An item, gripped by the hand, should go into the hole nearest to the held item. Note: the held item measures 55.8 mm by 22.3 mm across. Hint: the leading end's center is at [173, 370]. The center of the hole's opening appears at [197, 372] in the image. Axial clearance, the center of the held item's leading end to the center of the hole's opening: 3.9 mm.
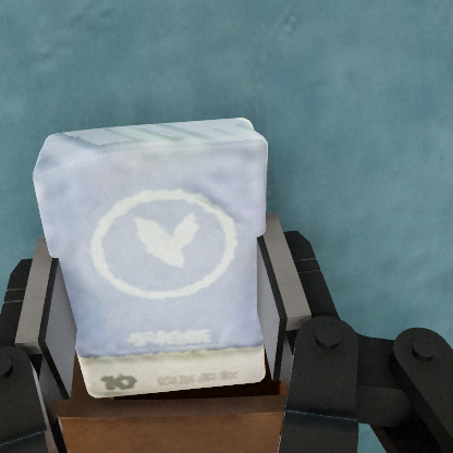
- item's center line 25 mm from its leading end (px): [165, 307]
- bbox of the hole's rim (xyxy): [106, 346, 293, 399]
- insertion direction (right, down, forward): [0.06, 0.92, 0.38]
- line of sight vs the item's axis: 45 deg
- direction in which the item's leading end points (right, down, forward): [0.12, 0.85, 0.51]
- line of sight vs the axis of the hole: 54 deg
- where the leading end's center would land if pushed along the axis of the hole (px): [173, 379]
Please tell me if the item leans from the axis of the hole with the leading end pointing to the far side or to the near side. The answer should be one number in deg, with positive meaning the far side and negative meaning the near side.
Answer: 9
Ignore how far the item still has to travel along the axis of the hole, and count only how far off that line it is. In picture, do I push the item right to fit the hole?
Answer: Yes
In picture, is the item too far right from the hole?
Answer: No
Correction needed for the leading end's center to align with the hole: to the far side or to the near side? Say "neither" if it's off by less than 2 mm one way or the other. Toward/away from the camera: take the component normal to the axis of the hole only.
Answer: far side
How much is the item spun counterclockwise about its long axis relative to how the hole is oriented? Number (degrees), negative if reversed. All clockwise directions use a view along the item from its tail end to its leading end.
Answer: 2
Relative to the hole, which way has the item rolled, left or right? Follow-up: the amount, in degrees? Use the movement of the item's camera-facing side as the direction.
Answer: 2 deg right
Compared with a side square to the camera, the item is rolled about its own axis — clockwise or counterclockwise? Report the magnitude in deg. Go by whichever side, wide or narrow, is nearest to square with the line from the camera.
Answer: 2 deg clockwise
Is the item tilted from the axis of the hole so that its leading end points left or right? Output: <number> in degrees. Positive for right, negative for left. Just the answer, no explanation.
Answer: 3
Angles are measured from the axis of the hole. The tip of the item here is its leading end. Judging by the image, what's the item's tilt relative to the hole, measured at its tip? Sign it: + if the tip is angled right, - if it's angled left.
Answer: 3°
